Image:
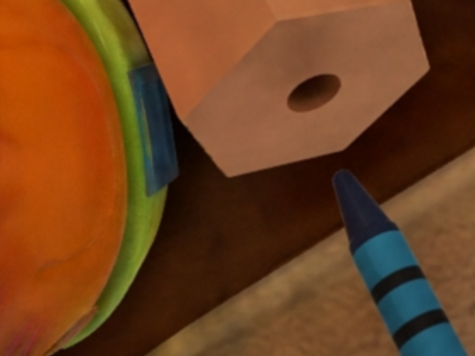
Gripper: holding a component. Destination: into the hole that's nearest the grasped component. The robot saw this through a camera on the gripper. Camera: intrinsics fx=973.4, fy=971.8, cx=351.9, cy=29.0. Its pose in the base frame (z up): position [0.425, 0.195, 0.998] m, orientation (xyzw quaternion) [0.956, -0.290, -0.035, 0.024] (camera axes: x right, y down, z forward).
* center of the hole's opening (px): (314, 93)
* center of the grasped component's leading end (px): (339, 172)
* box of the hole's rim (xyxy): [286, 73, 341, 112]
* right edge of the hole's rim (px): (340, 79)
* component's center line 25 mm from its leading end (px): (420, 328)
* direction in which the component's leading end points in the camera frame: [-0.43, -0.73, 0.53]
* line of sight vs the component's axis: 64.8°
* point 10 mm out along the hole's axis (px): (342, 145)
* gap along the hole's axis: 13.6 mm
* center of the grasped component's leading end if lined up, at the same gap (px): (352, 164)
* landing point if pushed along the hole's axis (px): (301, 100)

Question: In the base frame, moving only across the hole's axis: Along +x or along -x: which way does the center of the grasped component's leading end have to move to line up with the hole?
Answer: +x

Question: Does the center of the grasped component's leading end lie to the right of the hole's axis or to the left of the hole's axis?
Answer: left

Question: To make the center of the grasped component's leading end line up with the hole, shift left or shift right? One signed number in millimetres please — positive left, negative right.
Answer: -2.2

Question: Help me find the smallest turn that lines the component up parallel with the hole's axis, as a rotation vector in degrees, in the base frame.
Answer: [-1, 0, 0]

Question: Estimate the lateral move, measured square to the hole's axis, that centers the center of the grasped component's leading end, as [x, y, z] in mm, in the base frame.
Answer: [2.2, -0.1, -0.2]
